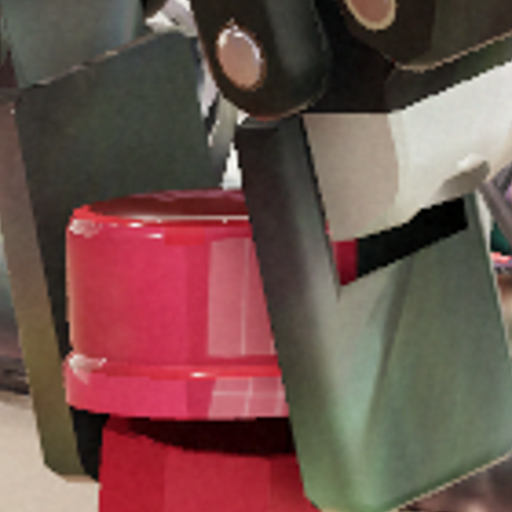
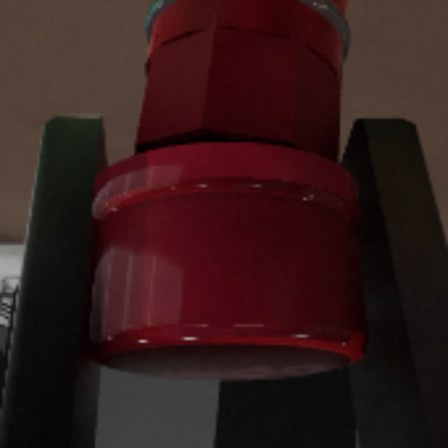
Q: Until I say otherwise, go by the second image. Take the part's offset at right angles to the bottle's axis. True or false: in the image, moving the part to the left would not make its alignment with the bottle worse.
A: False
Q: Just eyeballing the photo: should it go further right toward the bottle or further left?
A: It should go further right.
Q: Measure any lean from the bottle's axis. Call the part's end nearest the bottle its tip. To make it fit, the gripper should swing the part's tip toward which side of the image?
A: Right
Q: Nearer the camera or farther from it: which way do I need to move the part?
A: Farther from it.
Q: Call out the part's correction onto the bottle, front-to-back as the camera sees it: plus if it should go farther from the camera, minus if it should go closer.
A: +1.5 mm
